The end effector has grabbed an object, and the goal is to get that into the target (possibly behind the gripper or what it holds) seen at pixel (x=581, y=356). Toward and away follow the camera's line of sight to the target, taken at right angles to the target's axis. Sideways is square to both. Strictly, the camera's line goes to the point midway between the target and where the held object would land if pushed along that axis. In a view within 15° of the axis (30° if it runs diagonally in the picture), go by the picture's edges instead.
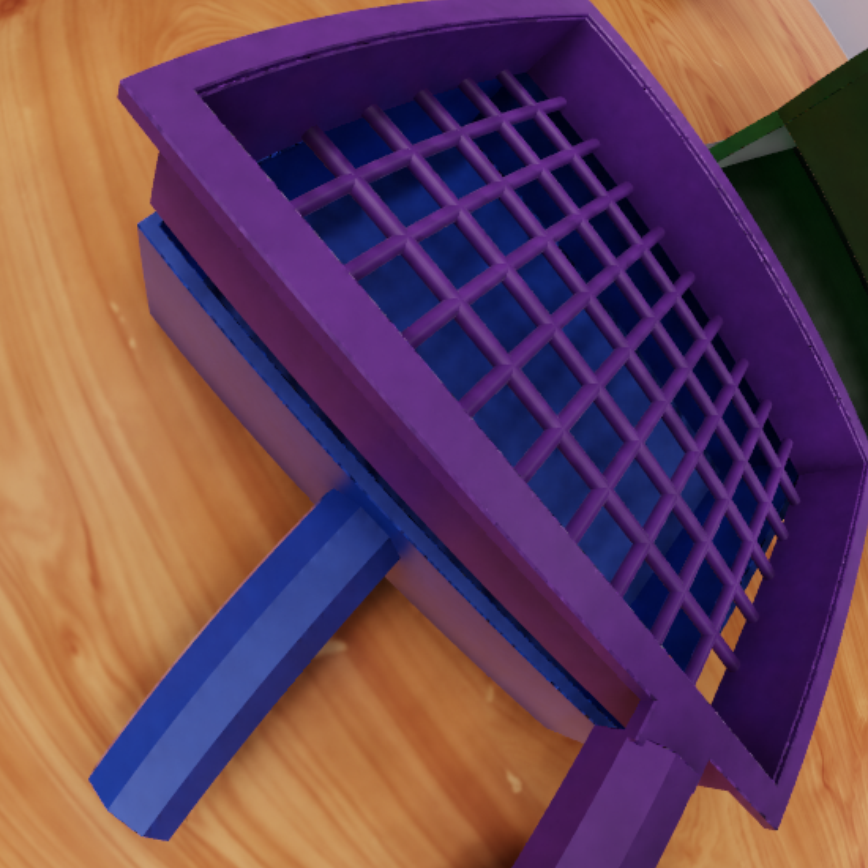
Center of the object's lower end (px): (601, 371)
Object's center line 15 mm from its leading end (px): (663, 344)
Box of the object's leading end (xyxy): [148, 64, 803, 783]
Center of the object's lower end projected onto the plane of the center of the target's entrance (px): (574, 383)
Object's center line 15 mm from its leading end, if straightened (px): (657, 348)
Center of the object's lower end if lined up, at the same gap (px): (609, 343)

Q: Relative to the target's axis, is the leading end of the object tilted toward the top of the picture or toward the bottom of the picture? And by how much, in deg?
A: 1° down

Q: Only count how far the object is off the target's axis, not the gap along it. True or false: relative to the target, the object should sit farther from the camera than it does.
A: True

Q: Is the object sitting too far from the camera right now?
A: No

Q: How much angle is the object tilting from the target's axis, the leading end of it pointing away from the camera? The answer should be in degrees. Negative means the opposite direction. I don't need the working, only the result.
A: -8

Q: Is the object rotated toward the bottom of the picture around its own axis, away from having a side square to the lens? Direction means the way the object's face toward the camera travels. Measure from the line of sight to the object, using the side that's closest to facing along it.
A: Yes

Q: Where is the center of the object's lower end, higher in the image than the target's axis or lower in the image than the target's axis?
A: Lower

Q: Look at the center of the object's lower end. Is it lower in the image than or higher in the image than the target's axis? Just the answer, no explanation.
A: Lower
